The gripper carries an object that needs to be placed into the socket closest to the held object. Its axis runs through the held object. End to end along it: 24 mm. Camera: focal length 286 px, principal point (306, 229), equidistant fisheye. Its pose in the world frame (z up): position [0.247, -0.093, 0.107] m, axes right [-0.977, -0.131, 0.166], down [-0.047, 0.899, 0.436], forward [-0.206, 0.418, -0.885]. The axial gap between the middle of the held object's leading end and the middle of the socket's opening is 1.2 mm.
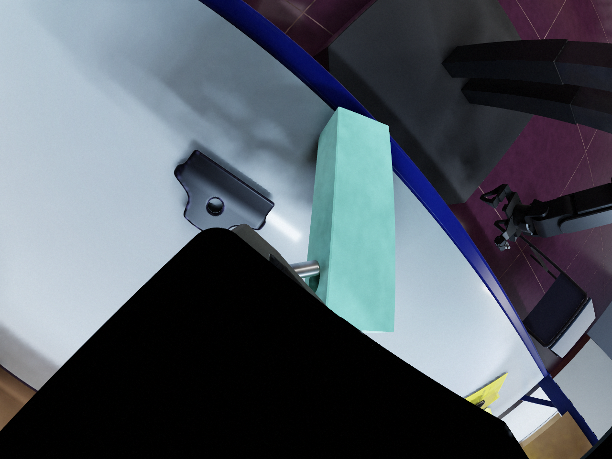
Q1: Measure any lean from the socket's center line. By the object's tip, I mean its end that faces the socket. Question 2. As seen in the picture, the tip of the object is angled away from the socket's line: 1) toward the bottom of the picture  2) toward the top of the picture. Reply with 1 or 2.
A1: 2

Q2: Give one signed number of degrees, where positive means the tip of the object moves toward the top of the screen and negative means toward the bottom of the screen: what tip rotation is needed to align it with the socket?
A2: -20

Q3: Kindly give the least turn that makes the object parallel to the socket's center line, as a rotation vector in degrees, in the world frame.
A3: [2, 12, -16]

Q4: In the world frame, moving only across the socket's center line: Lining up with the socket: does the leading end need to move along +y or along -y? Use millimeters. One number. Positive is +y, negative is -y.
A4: 6
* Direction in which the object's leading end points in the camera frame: [0.93, -0.13, 0.34]

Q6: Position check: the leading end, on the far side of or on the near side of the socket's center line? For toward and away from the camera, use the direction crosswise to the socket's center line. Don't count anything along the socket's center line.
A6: Near side

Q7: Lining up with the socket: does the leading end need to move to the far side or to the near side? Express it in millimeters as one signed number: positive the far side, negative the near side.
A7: 5
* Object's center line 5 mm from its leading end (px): (302, 270)
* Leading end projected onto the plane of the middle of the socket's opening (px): (321, 267)
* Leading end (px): (317, 267)
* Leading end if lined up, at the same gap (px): (310, 279)
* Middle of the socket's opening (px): (313, 280)

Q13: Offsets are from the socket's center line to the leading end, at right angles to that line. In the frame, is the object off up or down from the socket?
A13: up

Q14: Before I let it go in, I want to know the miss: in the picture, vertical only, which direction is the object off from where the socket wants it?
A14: Up

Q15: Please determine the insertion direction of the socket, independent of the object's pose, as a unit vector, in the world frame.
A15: [-0.98, 0.18, 0.00]
